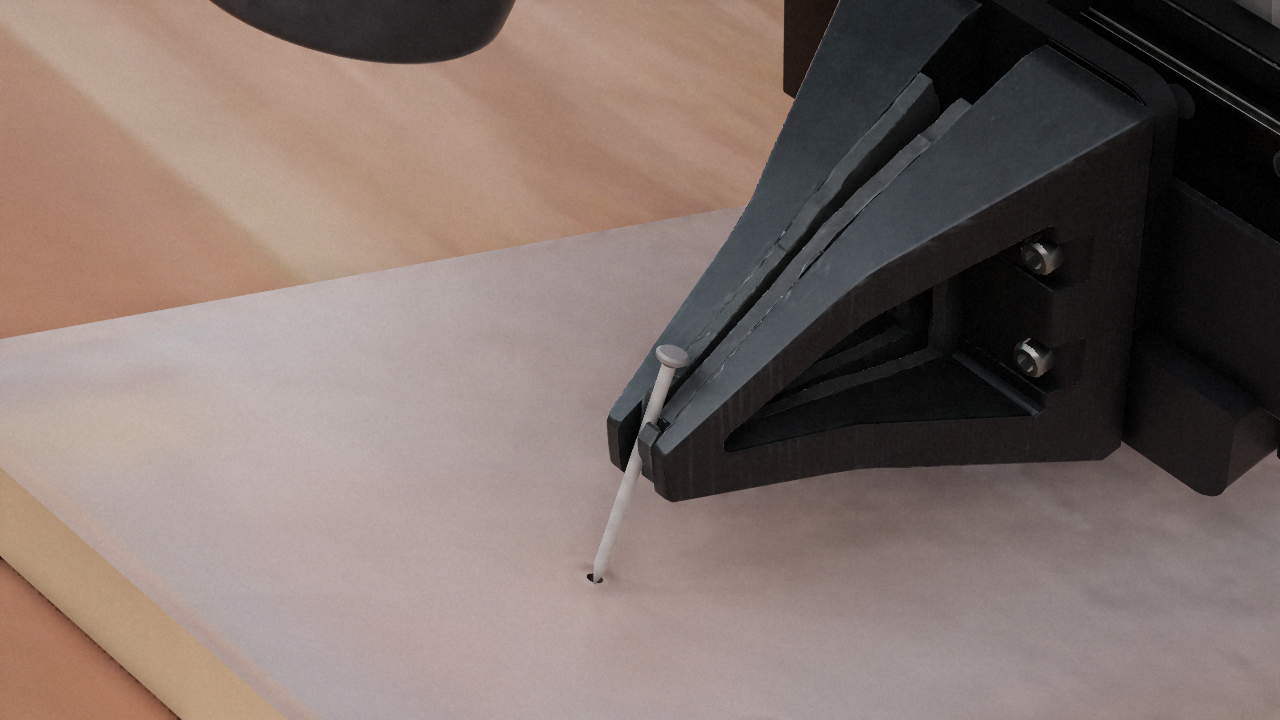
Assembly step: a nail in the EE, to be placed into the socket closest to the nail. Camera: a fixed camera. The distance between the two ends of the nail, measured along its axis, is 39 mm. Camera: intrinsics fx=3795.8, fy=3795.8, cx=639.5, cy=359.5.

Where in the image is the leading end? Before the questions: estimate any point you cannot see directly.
(594, 583)
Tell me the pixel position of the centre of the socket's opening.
(594, 578)
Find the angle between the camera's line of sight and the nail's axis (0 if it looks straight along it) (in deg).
60
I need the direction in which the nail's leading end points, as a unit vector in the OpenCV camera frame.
[-0.29, 0.85, 0.45]
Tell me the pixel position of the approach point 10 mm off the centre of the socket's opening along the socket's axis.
(614, 519)
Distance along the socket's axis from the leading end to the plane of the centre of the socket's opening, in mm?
0.5 mm
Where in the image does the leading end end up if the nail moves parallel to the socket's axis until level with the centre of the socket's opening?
(593, 586)
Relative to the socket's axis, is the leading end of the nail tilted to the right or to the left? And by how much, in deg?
0°
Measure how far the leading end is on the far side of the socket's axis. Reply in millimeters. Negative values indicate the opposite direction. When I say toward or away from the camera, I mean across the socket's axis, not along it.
-2.3
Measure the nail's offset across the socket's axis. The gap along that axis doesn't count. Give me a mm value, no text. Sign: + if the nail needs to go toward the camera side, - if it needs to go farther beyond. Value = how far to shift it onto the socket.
-2.3
